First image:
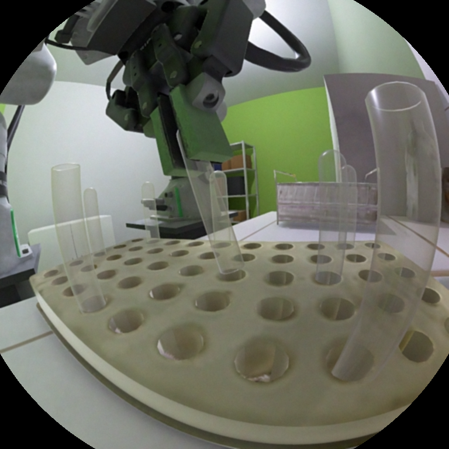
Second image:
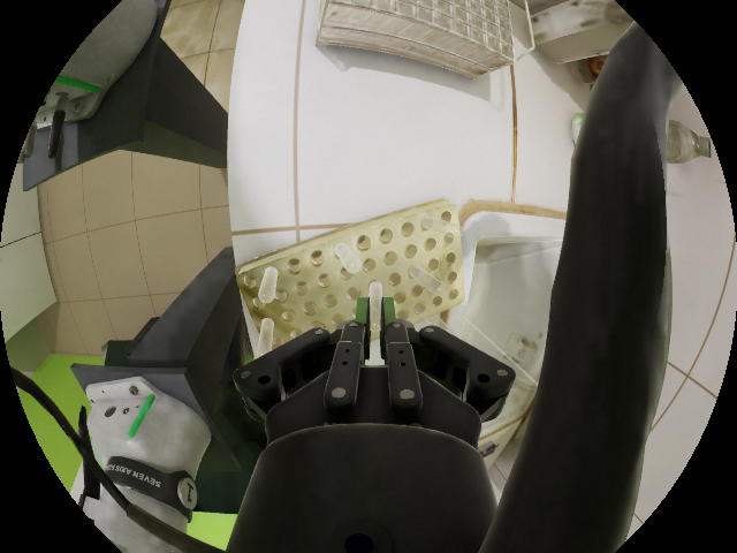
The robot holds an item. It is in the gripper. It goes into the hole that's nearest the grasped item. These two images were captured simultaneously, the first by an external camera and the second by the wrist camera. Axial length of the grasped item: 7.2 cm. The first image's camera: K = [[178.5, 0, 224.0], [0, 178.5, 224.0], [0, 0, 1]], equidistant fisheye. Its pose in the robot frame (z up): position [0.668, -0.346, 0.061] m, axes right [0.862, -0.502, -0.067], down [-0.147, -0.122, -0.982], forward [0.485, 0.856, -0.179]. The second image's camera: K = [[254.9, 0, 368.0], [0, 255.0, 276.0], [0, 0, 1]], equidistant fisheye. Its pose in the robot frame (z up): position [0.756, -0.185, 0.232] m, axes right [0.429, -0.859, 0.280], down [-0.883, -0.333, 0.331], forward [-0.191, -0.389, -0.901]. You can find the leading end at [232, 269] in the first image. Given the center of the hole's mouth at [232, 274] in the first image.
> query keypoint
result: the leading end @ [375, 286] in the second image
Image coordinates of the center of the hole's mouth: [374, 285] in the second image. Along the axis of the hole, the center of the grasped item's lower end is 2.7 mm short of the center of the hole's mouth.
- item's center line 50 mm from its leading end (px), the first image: [197, 163]
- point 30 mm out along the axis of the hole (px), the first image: [228, 207]
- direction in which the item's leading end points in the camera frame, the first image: [0.32, 0.95, 0.00]
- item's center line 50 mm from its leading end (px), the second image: [375, 312]
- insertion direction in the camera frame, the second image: [-0.28, -0.33, 0.90]
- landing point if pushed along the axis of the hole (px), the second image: [374, 285]
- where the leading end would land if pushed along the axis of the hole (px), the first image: [233, 274]
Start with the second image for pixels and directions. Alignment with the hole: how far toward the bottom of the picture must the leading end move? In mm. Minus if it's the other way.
0.0
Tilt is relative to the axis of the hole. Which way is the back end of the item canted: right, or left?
It's canted left.
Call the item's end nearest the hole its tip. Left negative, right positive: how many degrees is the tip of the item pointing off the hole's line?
18°
